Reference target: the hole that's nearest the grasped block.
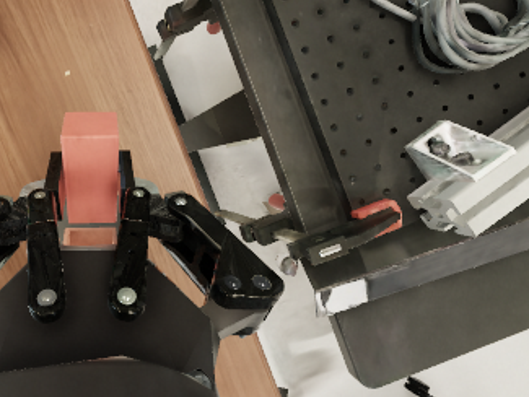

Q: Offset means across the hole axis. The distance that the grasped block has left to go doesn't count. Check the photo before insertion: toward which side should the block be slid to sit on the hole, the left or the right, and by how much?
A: The left, 3.0 mm

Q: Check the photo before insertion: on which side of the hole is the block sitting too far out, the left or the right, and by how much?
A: The right, 3.0 mm

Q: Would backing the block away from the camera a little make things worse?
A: Yes

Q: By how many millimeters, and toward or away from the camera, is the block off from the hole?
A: 10.6 mm away from the camera.
